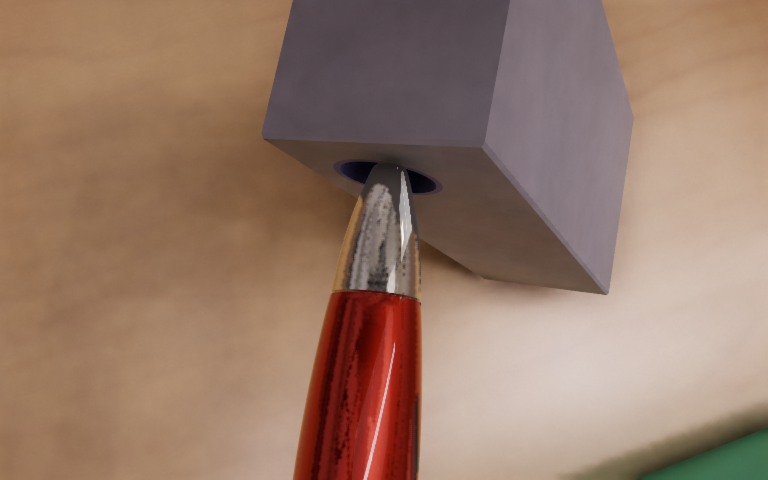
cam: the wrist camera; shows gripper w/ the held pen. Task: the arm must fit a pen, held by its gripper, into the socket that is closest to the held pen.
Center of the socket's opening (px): (387, 178)
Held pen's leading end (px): (390, 166)
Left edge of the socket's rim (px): (339, 168)
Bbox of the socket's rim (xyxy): [339, 161, 435, 193]
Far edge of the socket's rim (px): (385, 189)
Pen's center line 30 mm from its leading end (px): (362, 437)
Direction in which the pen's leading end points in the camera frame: [0.10, -0.97, 0.20]
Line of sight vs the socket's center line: 75°
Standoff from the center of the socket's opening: 1 mm
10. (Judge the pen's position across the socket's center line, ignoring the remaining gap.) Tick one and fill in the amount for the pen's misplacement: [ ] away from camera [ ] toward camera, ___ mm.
Toward camera, 7 mm
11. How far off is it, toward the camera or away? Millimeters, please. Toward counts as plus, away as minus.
+7 mm
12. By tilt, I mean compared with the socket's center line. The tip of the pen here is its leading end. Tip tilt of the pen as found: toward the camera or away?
As found, the tip is tilted 2° away from the camera.
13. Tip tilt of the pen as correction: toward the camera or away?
As correction, the tip should be tilted 2° toward the camera.
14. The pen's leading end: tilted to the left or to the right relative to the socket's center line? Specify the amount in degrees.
Left, 5°
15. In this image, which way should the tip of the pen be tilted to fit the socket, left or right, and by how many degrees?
Right, 5 degrees
